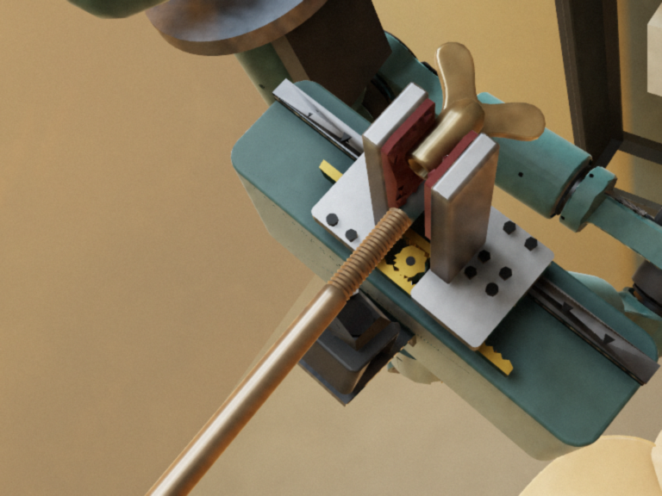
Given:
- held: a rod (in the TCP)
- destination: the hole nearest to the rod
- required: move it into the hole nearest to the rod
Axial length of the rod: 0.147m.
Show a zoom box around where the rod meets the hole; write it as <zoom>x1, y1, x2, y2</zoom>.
<zoom>310, 140, 510, 340</zoom>
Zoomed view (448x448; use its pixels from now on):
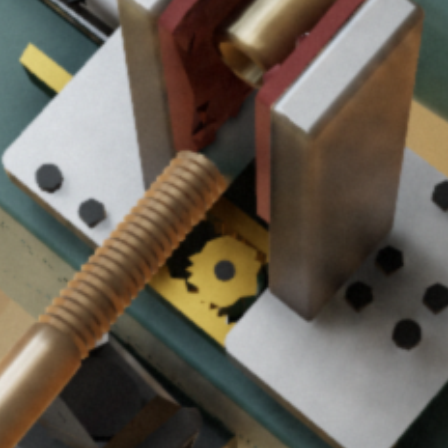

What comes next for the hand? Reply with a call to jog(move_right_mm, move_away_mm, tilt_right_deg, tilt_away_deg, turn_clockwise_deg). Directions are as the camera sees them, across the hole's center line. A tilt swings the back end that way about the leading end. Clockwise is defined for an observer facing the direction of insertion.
jog(-4.3, -2.6, -2, 12, 0)
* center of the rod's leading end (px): (205, 167)
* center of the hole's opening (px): (243, 64)
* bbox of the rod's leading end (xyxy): [180, 145, 230, 188]
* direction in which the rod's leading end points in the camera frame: [0.61, -0.70, 0.36]
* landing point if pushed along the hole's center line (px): (268, 96)
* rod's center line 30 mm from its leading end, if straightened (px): (16, 377)
